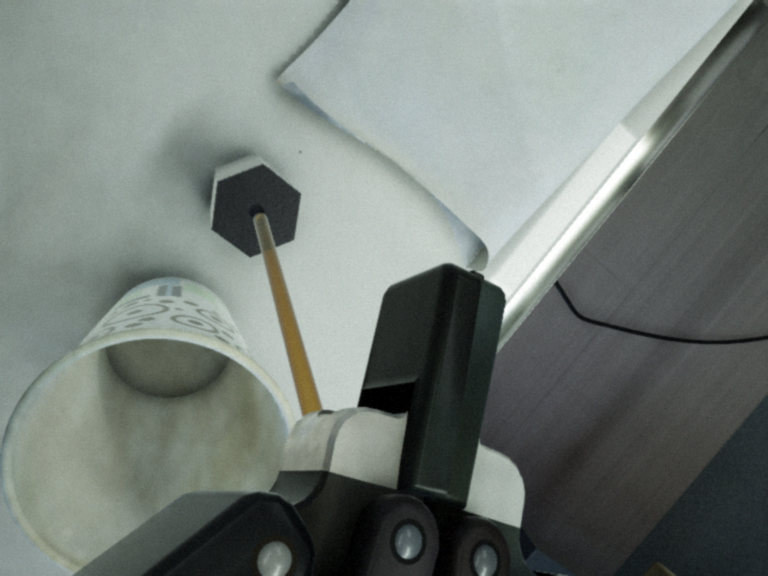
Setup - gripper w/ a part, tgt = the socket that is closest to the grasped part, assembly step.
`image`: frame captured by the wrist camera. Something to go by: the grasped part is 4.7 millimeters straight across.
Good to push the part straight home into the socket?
No. Swing the part's tail end 12 deg toward the top of the picture, pivoting on its leading end. Move the part 0.8 mm right and 2.6 mm toward the bottom of the picture. Then push it straight in.

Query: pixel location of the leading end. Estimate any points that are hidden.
(260, 218)

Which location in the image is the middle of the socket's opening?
(256, 211)

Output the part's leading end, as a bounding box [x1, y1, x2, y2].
[253, 212, 266, 224]

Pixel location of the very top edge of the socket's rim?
(256, 204)

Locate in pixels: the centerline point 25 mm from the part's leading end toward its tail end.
(267, 247)

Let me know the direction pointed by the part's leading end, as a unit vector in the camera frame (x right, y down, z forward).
[-0.26, -0.46, 0.85]

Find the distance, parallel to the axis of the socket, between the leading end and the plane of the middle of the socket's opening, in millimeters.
Unclear when looking along the axis: probably 22 to 51 mm. A look from the side would settle it.

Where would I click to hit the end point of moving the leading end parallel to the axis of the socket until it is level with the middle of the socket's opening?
(254, 205)
